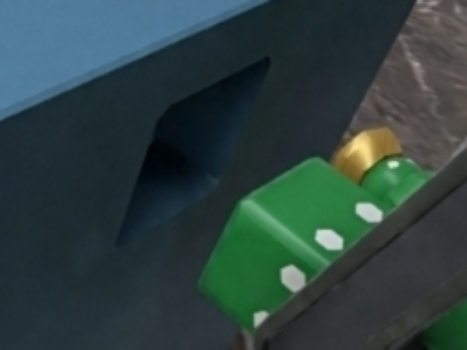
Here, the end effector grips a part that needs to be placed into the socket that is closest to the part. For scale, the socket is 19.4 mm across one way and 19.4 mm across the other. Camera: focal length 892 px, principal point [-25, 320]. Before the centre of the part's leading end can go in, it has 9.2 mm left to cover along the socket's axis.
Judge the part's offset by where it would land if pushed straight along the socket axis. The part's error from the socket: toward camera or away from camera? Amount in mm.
Away from camera, 2.5 mm.
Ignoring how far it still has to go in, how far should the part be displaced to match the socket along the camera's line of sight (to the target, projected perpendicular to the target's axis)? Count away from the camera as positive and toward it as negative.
-2.5 mm
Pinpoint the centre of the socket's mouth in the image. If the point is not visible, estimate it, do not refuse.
[191, 155]
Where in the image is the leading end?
[252, 220]
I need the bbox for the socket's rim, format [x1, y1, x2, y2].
[111, 52, 276, 252]
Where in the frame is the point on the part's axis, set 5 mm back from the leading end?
[288, 249]
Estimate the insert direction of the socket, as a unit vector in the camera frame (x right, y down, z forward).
[-0.66, -0.62, 0.42]
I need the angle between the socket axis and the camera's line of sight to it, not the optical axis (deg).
68.7
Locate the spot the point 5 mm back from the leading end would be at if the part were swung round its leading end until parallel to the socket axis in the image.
[289, 247]
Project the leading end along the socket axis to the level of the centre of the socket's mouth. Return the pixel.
[187, 174]
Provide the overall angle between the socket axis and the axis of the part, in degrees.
2.3
